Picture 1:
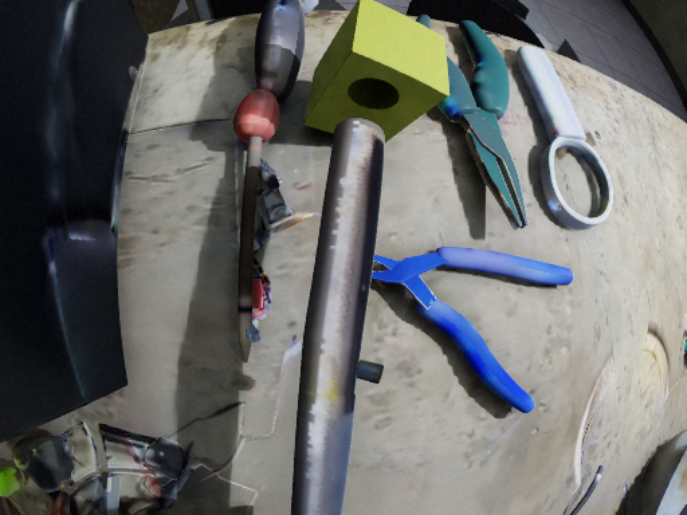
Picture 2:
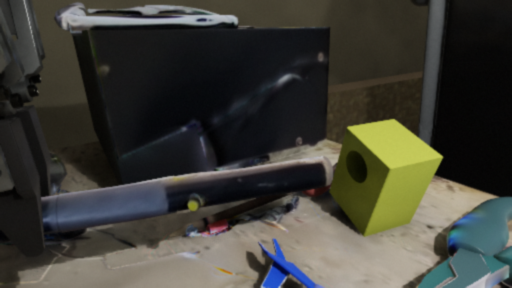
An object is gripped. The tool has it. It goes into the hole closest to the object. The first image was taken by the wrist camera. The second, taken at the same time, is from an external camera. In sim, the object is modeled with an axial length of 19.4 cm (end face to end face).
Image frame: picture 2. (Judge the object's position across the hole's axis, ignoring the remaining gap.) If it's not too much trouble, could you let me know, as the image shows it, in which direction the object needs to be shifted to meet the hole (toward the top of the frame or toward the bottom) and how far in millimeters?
Toward the bottom of the frame, 1.5 mm

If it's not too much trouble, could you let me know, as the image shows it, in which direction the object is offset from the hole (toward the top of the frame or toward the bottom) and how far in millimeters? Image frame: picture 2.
Toward the top of the frame, 1.5 mm

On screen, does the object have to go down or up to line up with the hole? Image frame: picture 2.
Down

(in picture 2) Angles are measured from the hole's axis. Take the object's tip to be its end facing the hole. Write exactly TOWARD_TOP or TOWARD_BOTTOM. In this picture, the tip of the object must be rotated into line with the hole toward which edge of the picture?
TOWARD_TOP

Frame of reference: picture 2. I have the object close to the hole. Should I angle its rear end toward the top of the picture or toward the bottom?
Bottom

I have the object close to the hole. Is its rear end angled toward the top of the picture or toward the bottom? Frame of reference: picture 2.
Top

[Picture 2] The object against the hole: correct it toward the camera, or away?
toward the camera

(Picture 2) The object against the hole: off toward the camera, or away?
away

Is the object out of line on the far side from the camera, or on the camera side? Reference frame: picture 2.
On the far side from the camera, 3.3 mm.
